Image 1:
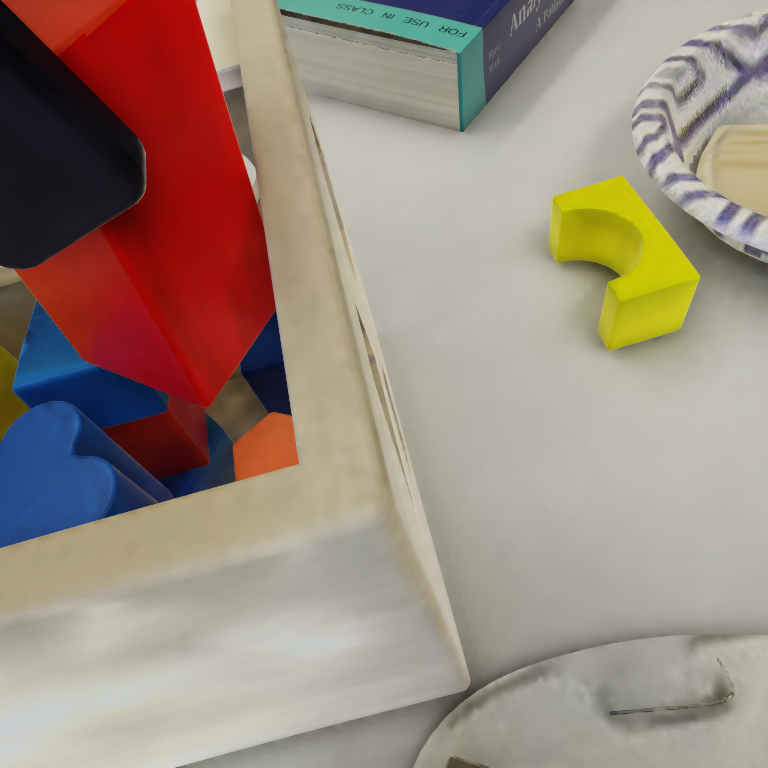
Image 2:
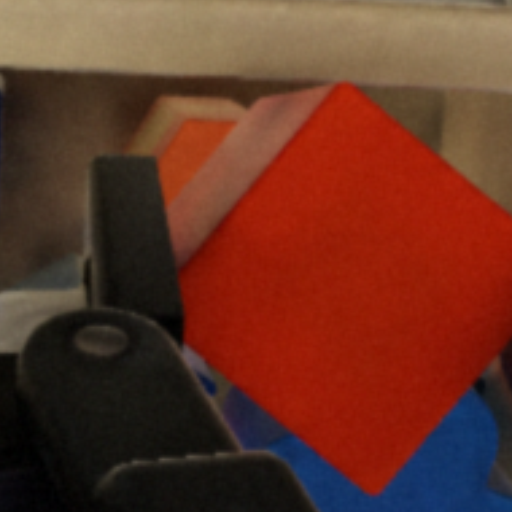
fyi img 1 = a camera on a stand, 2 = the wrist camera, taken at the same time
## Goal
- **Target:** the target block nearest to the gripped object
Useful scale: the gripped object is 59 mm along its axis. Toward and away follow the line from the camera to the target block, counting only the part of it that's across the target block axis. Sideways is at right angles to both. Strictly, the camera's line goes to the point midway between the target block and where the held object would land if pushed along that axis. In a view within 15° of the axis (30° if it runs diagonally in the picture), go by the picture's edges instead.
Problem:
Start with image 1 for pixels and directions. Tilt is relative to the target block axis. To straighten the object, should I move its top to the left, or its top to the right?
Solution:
Top to the left
